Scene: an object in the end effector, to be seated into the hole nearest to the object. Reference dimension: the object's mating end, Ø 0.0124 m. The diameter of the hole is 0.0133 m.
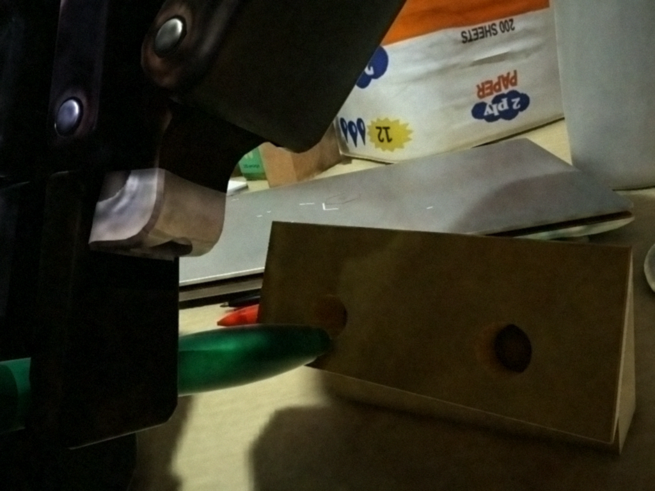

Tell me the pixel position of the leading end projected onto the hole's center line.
(320, 316)
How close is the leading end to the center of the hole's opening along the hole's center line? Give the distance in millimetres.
3.9 mm
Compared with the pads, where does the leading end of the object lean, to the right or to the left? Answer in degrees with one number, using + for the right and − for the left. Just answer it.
0
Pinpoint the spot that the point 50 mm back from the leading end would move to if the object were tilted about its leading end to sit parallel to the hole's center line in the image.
(190, 343)
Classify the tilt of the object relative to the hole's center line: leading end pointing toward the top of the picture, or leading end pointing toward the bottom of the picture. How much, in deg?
Up, 5°
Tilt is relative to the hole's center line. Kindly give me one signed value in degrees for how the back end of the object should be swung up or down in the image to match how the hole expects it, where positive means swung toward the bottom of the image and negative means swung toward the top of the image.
-5°
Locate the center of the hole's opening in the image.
(327, 316)
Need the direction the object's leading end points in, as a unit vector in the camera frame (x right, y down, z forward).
[0.50, 0.07, 0.86]
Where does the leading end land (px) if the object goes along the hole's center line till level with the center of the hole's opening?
(327, 340)
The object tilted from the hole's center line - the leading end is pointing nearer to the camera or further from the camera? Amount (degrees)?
Further, 1°
